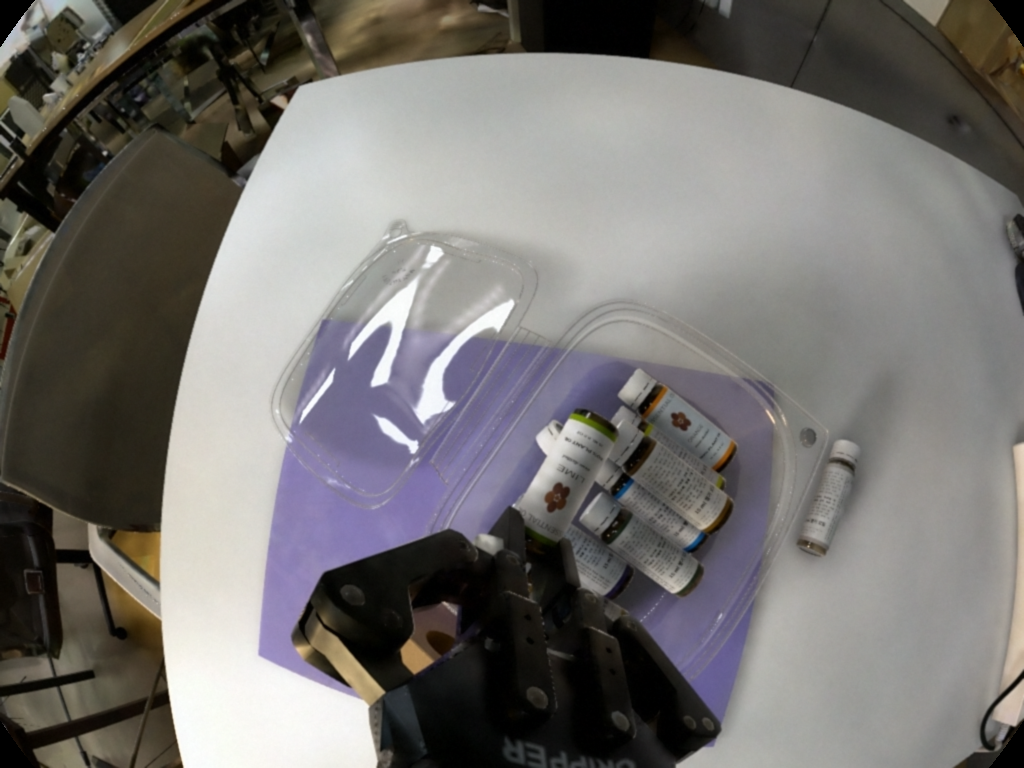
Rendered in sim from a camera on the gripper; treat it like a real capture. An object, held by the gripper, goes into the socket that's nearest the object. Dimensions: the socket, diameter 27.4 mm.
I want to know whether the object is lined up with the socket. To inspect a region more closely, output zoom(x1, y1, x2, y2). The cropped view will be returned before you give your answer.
zoom(300, 318, 750, 768)
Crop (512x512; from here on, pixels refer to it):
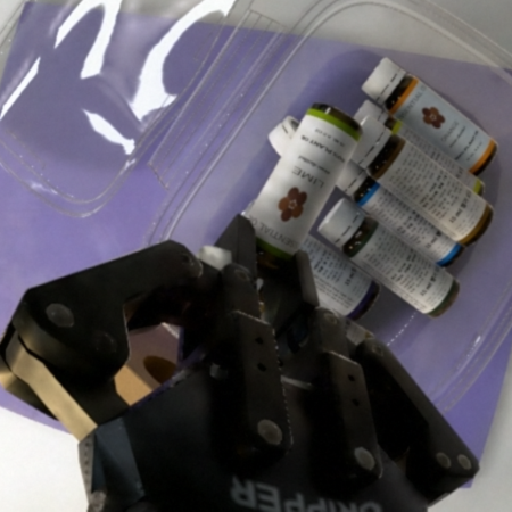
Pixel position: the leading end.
[249, 269]
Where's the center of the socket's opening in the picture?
[172, 376]
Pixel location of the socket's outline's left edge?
[144, 357]
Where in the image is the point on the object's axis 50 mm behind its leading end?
[314, 159]
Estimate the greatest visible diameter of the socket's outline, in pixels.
67 px
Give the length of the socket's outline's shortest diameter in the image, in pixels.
25 px
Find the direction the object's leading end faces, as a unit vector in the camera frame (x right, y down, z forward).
[-0.51, 0.84, -0.18]
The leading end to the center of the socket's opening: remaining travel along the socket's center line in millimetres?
56.5 mm
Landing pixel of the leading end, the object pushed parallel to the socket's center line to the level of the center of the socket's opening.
[174, 380]
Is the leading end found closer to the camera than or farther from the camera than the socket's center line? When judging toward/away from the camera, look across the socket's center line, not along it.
Closer
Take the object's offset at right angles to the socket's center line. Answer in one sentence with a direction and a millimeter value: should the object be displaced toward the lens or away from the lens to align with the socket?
It should be displaced 2.6 mm away from the lens.
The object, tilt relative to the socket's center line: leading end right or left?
Right
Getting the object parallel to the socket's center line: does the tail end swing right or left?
Right
